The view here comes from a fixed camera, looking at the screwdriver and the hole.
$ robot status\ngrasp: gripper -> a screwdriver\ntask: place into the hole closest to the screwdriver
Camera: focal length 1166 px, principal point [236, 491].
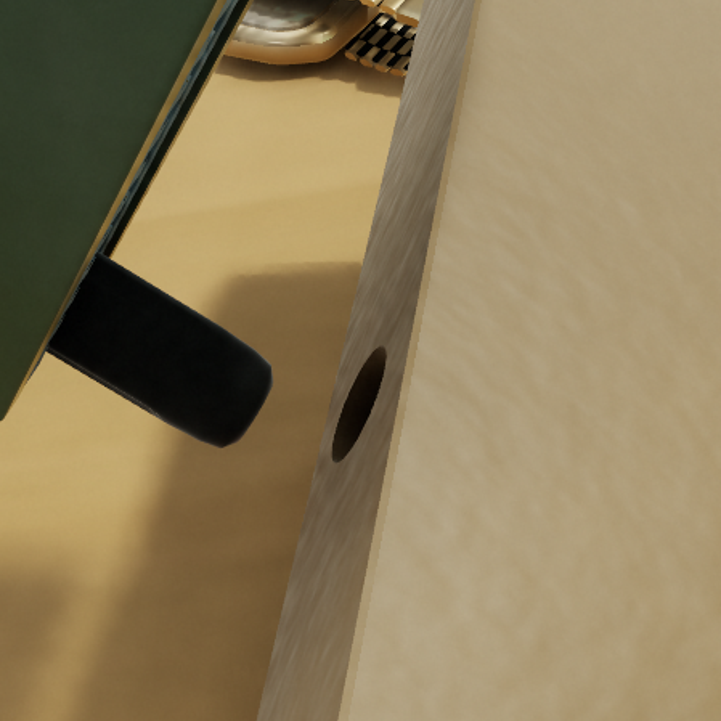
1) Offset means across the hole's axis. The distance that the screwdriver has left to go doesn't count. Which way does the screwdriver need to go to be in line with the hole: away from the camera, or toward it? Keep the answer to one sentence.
It needs to go toward the camera.
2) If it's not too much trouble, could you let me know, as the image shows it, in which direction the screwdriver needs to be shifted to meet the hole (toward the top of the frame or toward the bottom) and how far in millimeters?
Toward the top of the frame, 4 mm
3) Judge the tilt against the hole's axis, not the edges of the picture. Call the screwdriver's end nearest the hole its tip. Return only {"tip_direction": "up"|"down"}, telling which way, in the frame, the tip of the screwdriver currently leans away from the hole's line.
{"tip_direction": "down"}
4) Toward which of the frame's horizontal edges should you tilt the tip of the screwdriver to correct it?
Toward the top edge
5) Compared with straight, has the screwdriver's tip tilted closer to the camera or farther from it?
Closer to the camera.
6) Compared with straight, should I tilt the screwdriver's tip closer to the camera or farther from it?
Farther from the camera.
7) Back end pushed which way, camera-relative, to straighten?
Toward the camera.
